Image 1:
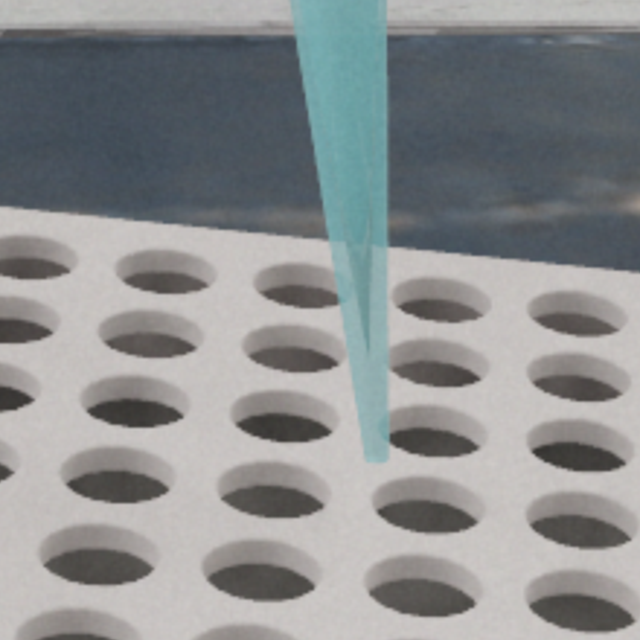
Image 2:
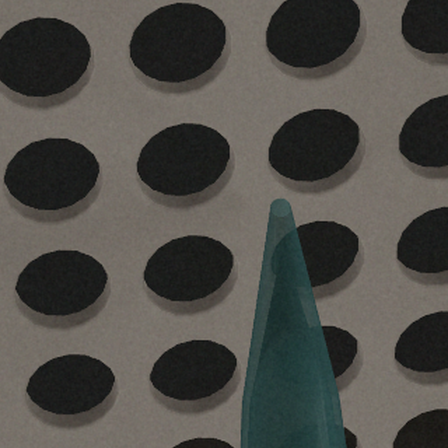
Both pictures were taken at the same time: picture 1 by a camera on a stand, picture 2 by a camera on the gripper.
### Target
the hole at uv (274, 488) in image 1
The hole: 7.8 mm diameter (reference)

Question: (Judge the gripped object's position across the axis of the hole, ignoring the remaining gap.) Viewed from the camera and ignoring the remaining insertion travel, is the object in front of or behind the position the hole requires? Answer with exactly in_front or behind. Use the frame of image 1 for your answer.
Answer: in_front

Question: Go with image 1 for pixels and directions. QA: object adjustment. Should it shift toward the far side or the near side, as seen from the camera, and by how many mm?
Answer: Far side, 2.2 mm

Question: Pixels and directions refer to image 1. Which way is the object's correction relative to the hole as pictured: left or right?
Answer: Left

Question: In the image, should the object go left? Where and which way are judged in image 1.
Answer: Yes

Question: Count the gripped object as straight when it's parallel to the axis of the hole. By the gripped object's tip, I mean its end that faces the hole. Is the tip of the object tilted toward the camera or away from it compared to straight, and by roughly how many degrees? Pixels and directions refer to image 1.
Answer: Toward the camera, 9°

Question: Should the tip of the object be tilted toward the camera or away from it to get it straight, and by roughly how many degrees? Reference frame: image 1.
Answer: Away from the camera, 9°

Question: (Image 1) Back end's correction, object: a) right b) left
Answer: a

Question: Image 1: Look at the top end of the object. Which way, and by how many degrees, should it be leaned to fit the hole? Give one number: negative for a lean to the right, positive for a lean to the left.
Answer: -9°

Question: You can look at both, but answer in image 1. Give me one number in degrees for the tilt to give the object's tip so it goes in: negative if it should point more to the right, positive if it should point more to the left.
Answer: +9°
